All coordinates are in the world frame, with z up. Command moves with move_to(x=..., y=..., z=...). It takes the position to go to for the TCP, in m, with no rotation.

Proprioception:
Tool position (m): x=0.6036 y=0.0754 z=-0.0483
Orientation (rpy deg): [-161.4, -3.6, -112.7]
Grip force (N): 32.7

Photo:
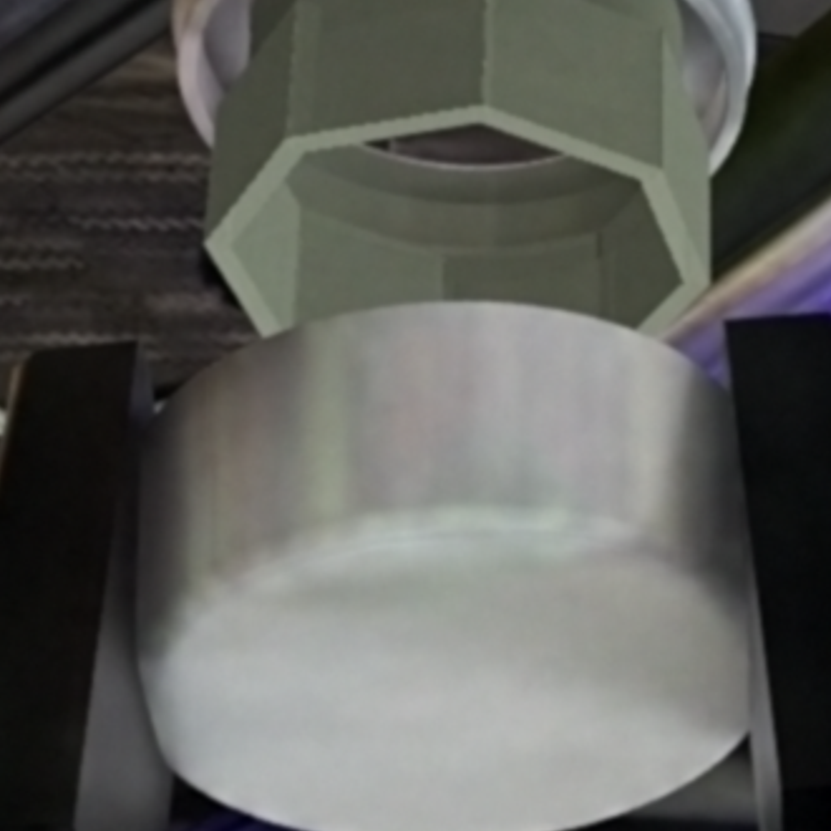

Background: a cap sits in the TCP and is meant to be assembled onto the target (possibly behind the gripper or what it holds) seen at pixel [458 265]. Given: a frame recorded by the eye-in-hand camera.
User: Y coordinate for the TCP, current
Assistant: 0.0754
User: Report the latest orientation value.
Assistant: [-161.4, -3.6, -112.7]
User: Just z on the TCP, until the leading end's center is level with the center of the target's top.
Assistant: move_to(x=0.6036, y=0.0754, z=-0.0644)
